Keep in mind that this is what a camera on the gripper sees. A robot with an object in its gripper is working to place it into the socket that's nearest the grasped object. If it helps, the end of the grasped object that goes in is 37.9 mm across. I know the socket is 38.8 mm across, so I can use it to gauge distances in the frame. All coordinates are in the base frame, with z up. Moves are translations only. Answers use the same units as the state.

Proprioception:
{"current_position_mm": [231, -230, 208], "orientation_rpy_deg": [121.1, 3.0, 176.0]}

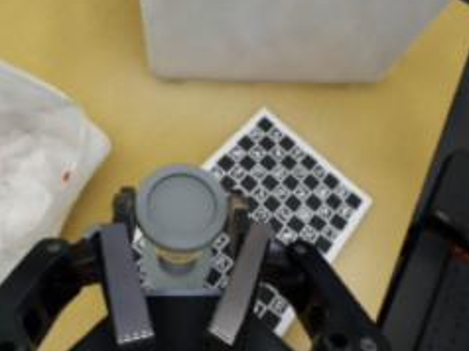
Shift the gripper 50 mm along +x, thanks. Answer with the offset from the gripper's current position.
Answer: [50, 0, 0]
